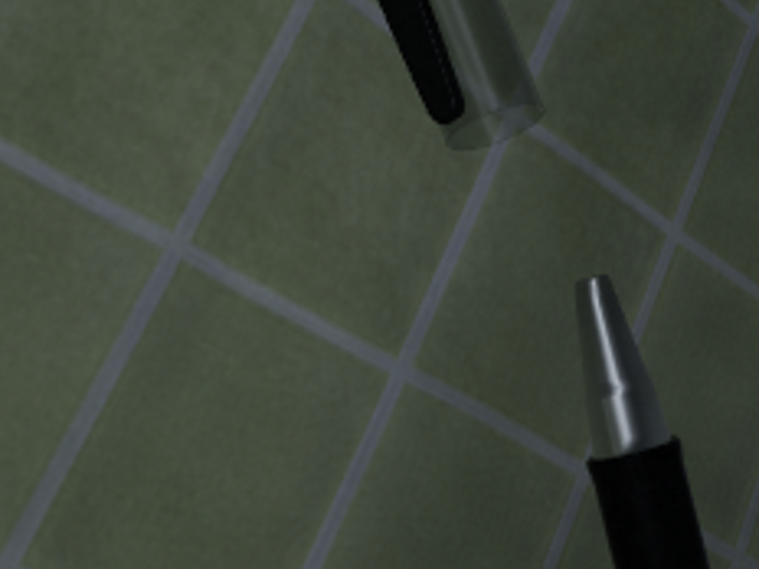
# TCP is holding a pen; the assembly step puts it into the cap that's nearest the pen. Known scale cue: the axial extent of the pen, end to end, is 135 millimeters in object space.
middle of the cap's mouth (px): x=496, y=127
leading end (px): x=590, y=277
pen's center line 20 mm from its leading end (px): x=645, y=499
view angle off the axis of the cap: 73°
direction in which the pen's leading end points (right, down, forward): [-0.24, -0.97, 0.00]
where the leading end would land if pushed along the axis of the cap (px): x=520, y=101
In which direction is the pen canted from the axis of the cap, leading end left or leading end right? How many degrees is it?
right, 8°
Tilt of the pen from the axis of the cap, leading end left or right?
right
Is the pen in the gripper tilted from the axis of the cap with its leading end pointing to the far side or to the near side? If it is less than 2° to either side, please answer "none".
near side
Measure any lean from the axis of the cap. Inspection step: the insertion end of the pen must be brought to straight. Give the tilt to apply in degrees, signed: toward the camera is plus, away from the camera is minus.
-10°
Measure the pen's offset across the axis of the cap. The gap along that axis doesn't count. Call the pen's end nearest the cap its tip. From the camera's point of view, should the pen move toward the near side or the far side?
Toward the far side.
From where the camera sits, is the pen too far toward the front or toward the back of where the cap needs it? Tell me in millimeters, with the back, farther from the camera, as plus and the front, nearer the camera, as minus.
-5 mm
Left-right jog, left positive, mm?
3 mm
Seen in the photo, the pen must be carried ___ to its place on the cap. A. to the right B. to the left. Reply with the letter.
B
